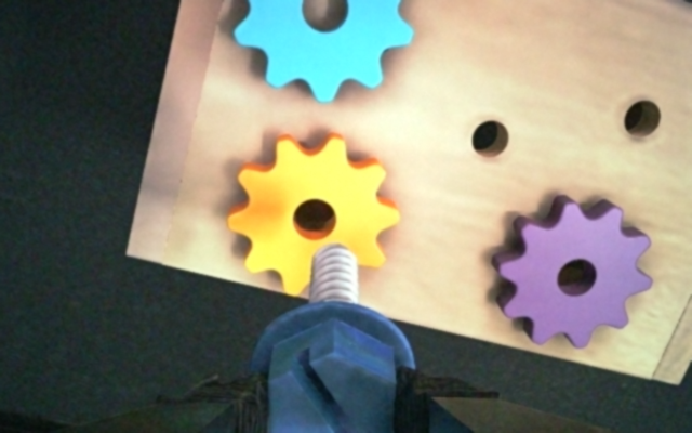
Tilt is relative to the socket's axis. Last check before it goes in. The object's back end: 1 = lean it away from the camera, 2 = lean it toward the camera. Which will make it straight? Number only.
2

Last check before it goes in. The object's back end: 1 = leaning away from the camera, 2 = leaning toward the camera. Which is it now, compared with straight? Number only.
1

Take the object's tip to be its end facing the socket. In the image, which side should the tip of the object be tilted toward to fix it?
Left

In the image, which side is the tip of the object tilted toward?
Right

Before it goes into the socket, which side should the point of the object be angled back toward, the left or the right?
It should be angled back toward the left.

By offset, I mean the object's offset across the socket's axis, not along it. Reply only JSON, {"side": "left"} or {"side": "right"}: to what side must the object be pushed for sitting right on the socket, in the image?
{"side": "left"}

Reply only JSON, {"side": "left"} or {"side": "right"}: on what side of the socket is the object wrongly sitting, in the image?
{"side": "right"}

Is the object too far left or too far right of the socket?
right

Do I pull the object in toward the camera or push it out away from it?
Pull it in toward the camera, 3 mm.

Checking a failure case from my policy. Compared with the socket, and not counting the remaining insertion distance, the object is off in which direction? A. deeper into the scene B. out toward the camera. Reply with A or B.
A
